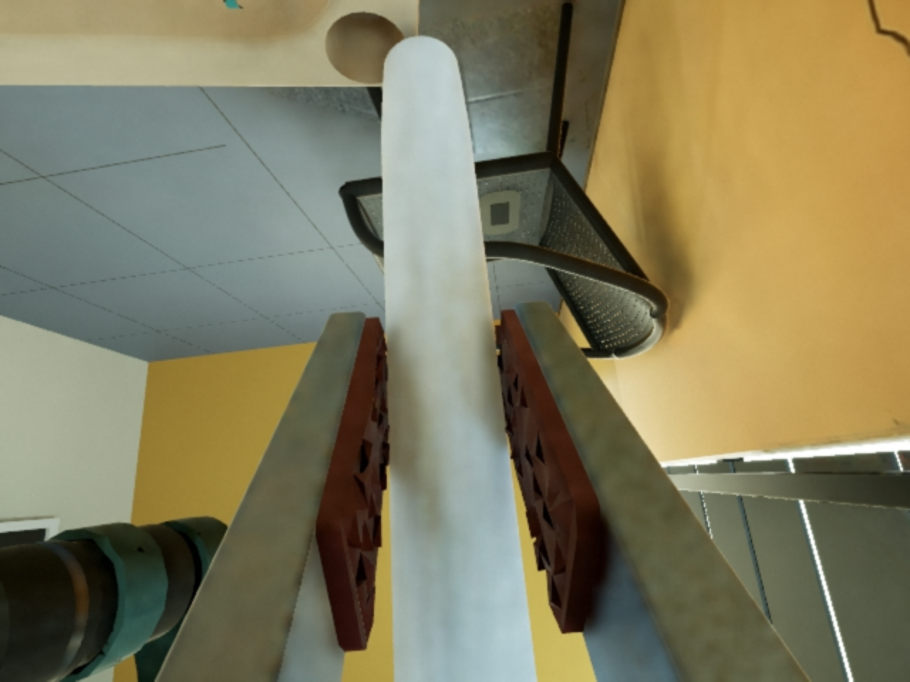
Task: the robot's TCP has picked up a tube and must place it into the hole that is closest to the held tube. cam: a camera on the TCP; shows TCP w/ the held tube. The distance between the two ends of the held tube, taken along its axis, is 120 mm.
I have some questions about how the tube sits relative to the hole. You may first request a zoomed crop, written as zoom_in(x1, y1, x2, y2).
zoom_in(210, 0, 620, 410)
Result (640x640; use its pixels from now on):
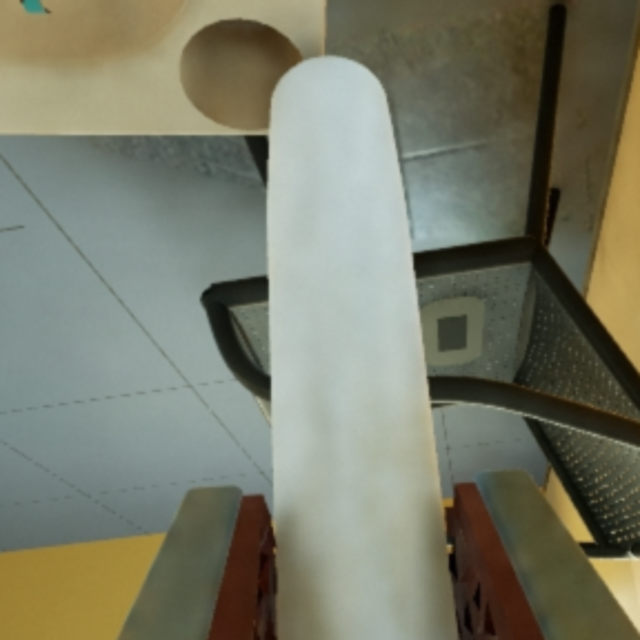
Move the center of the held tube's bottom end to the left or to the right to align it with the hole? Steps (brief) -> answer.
Leading end at x=329, y=108, hole at x=244, y=78
Gap along the axis ≈ 3.7 mm
Pushed straight in, it lands at x=327, y=86
Its miss has a component of 82.8 px to the right
Scale that way ≈ 7.71 px/mm
Offset = 82.8 / 7.71 = 10.7 mm
Answer: Left
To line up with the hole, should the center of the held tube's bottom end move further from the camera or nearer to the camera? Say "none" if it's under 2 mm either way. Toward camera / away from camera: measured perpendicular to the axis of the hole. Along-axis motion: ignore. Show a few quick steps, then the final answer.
Leading end at x=329, y=108, hole at x=244, y=78
Gap along the axis ≈ 3.7 mm
Pushed straight in, it lands at x=327, y=86
Its miss has a component of 8.4 px further from the camera
Scale that way ≈ 6.68 px/mm
Offset = 8.4 / 6.68 = 1.3 mm
Answer: none
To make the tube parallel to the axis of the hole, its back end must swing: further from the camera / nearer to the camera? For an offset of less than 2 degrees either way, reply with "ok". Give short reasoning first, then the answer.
If it were straight, the tube would be seen about 43° from end-on
It's seen about 40° from end-on
Its back end leans 43 - 40 = 3° nearer to the camera, so its leading end points further from the camera
Answer: Further
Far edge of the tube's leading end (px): x=329, y=157
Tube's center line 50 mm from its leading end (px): x=353, y=450
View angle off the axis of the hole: 41 degrees
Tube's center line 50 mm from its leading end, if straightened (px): x=355, y=462
